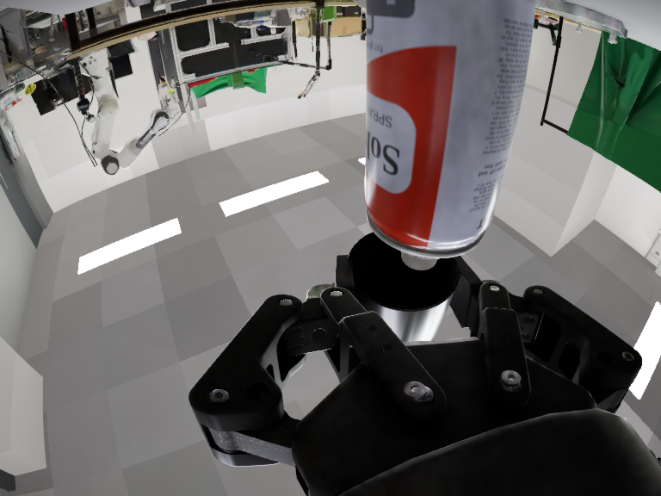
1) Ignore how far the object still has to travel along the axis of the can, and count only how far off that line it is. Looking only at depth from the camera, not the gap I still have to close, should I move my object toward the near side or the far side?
Toward the far side.

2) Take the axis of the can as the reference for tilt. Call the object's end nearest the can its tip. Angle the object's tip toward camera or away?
away

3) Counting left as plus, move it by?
-6.3 mm
